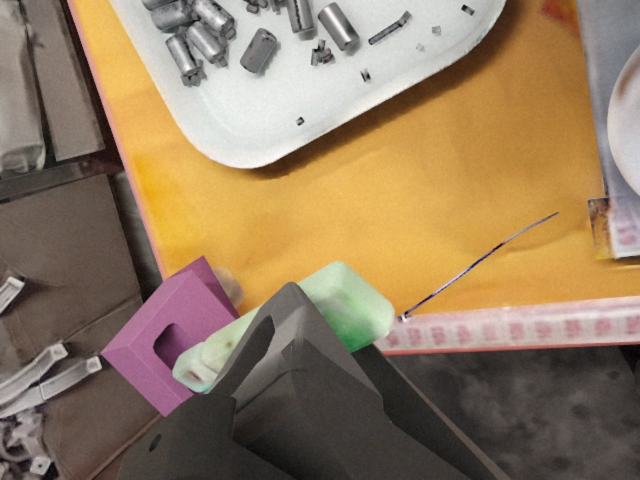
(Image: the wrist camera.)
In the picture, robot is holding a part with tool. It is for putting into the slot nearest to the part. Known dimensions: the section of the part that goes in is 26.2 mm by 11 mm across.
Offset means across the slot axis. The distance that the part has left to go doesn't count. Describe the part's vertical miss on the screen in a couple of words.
Too far down

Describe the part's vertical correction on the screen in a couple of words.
Move it up

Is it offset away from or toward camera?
Toward

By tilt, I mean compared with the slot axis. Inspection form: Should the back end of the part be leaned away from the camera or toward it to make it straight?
The back end should be leaned 2° toward the camera.

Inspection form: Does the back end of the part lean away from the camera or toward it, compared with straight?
The back end leans 2° away from the camera.

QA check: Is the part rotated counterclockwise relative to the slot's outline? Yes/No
Yes

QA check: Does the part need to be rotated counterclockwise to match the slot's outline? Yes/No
No

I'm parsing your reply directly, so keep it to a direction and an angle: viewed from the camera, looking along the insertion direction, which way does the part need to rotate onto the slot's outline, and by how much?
clockwise 9°

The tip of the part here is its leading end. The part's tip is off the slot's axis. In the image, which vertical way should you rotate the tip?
Up

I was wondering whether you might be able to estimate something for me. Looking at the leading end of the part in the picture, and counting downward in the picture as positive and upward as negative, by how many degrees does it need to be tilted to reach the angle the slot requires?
-11°

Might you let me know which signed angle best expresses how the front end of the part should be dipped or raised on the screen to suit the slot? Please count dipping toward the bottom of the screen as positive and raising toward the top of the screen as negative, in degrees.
-11°
